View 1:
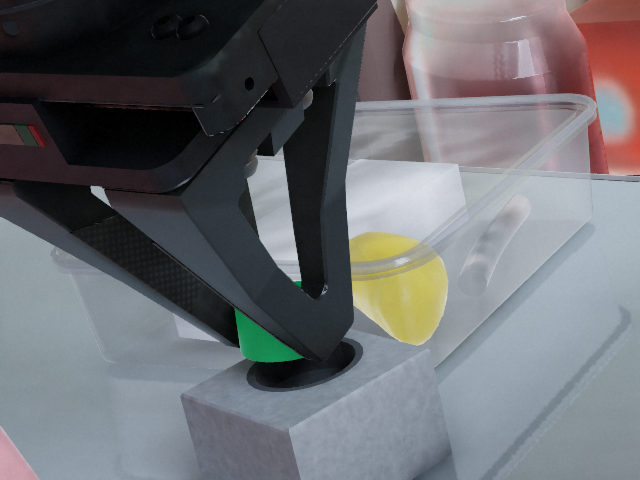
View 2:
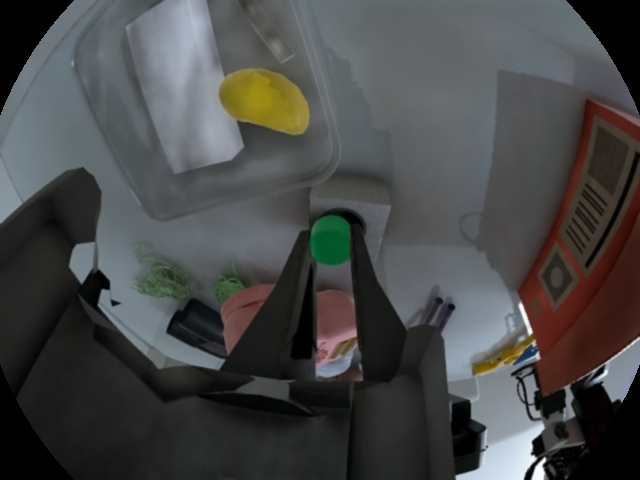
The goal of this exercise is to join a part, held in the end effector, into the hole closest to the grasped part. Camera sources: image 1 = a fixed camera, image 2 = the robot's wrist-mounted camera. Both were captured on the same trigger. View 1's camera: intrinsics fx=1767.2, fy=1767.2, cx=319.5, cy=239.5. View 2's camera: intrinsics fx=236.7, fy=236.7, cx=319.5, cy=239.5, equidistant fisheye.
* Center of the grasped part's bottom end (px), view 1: (287, 345)
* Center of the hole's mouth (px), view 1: (304, 363)
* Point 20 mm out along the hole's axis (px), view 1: (285, 282)
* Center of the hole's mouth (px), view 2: (341, 229)
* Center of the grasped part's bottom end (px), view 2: (332, 233)
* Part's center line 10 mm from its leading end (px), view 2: (331, 245)
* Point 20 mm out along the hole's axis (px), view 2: (339, 258)
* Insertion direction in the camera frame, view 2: [0.09, -0.68, 0.73]
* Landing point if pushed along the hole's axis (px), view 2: (332, 229)
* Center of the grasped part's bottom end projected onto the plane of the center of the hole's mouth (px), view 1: (291, 360)
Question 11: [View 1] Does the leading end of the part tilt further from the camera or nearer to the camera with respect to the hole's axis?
Nearer
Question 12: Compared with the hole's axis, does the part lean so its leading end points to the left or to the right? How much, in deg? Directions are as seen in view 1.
Left, 5.8°
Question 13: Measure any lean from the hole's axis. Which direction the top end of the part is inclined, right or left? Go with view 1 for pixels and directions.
It is inclined to the right.
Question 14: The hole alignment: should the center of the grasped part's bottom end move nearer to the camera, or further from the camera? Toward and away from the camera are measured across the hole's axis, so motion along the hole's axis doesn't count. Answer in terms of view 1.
Nearer
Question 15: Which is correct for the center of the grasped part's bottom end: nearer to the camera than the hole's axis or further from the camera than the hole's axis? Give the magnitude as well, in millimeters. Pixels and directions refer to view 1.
Further, 3.6 mm
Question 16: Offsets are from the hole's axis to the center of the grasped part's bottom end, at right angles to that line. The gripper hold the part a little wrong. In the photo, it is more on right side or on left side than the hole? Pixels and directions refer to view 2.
Left side
